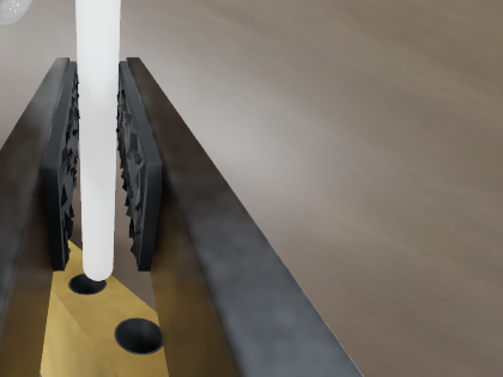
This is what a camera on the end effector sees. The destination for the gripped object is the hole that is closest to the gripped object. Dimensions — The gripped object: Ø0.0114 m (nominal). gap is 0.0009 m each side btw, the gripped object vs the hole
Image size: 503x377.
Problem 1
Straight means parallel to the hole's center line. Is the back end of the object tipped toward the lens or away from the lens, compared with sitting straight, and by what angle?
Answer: Toward the lens, 25.4°

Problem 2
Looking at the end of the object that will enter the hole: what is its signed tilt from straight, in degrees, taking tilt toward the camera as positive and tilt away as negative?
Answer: -25.4°

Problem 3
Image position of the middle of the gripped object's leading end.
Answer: [98, 268]

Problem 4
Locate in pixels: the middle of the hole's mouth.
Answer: [87, 283]

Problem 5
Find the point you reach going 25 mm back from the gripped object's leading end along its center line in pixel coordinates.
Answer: [98, 219]

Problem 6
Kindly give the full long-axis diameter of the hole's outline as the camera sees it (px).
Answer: 35 px

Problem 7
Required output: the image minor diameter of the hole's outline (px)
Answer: 20 px

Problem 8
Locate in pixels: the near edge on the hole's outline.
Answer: [87, 294]

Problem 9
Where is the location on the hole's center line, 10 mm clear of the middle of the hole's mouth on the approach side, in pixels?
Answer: [87, 257]

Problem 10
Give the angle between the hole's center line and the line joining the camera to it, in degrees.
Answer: 60.2°

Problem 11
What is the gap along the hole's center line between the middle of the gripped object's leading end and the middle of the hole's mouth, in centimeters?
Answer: 0.45 cm

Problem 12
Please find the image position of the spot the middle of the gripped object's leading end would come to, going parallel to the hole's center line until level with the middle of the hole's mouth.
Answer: [98, 280]

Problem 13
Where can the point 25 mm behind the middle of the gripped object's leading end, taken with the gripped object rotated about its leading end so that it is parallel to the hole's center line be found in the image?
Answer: [96, 203]
